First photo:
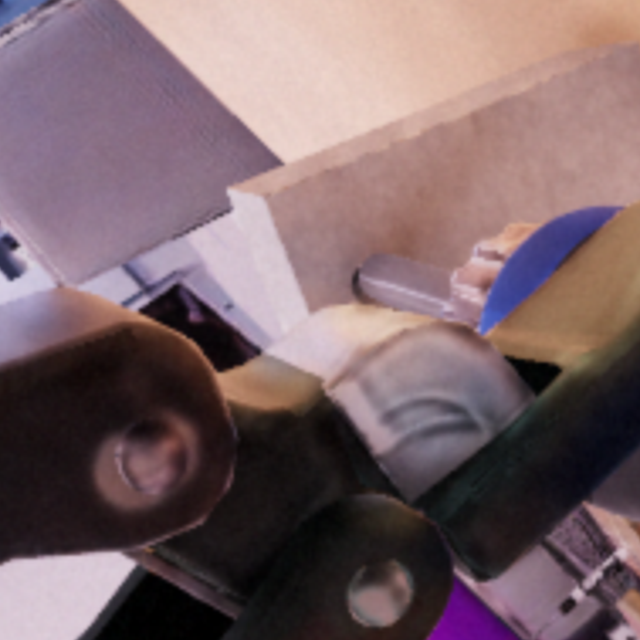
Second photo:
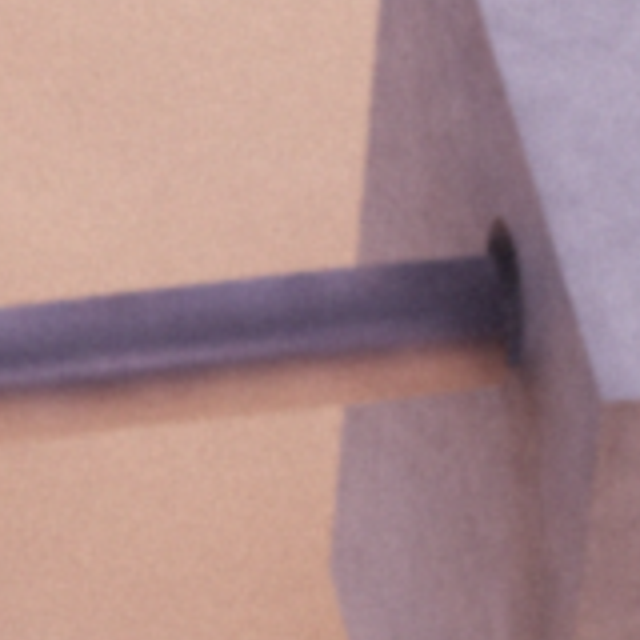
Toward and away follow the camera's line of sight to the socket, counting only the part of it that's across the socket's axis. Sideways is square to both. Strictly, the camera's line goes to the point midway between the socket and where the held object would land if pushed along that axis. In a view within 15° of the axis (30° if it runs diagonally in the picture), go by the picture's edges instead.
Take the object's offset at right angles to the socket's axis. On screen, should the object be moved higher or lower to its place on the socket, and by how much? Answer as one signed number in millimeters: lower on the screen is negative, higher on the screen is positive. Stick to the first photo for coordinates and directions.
-1.6 mm
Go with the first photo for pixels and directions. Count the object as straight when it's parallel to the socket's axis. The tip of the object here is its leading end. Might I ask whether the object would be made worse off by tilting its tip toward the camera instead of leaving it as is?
Yes
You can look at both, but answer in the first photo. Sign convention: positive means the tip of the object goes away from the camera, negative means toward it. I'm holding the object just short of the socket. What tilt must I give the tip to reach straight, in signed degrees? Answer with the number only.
5
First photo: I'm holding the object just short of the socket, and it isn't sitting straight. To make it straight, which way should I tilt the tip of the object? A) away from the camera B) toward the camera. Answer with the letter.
A
